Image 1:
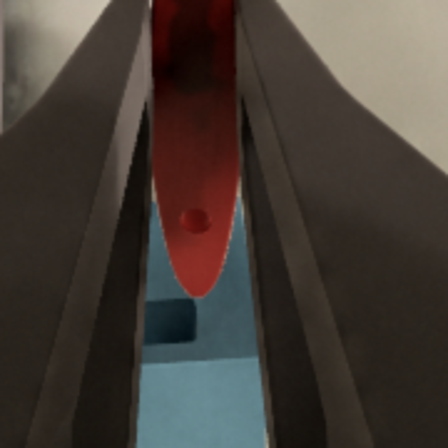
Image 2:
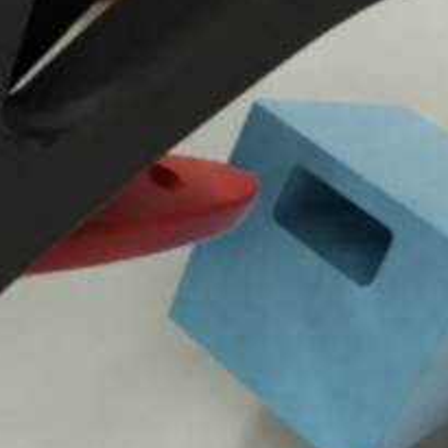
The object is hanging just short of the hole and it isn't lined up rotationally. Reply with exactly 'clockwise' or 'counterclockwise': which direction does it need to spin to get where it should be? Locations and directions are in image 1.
counterclockwise

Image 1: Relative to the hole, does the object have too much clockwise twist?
Yes.

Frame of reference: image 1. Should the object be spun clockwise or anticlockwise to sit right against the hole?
anticlockwise

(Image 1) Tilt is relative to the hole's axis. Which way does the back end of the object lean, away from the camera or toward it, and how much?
Toward the camera, 3 degrees.

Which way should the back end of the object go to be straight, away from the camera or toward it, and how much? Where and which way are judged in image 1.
Away from the camera, 3 degrees.

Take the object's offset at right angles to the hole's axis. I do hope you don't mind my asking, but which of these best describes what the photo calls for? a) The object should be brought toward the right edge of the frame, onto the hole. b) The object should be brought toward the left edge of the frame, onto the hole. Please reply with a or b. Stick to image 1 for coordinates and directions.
b

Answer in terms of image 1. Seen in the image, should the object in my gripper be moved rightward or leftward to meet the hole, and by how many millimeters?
Leftward, 8 mm
